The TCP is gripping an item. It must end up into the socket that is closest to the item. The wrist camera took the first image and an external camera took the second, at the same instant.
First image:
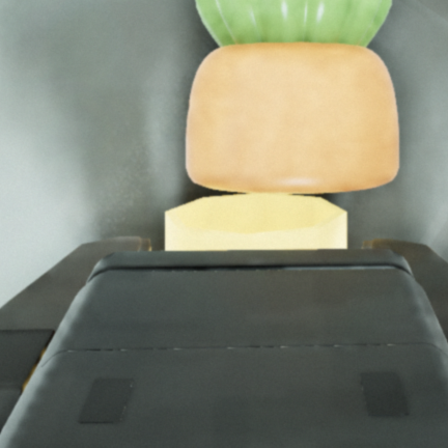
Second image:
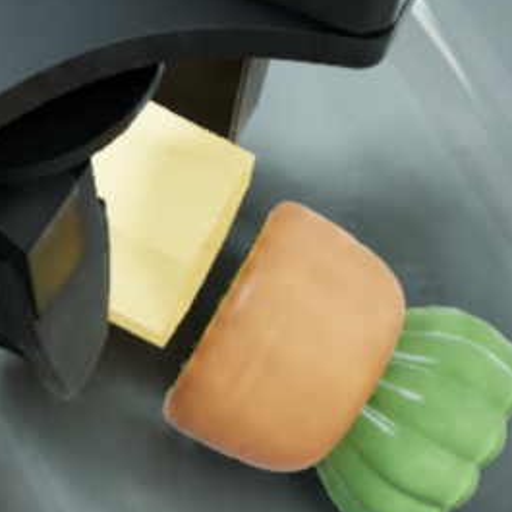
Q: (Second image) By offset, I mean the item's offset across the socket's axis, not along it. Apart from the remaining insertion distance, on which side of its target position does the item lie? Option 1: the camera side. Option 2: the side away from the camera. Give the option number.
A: 2
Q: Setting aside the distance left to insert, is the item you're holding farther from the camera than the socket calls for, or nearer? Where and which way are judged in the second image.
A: Farther
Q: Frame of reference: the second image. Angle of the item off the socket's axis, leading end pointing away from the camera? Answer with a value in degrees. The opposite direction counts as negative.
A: -4
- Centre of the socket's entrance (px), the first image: [292, 181]
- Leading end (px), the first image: [255, 211]
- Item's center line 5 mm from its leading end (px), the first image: [255, 240]
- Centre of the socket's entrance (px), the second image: [218, 306]
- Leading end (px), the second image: [208, 255]
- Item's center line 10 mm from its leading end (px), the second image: [146, 223]
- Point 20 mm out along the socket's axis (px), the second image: [94, 235]
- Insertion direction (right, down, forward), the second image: [0.87, 0.49, 0.10]
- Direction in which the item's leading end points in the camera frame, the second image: [0.89, 0.45, 0.02]
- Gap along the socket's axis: 5 mm
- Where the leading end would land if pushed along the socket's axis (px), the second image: [237, 271]
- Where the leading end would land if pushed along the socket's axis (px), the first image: [255, 182]
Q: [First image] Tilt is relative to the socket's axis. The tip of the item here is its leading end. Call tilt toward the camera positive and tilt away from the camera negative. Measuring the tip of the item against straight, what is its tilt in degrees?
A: +5°
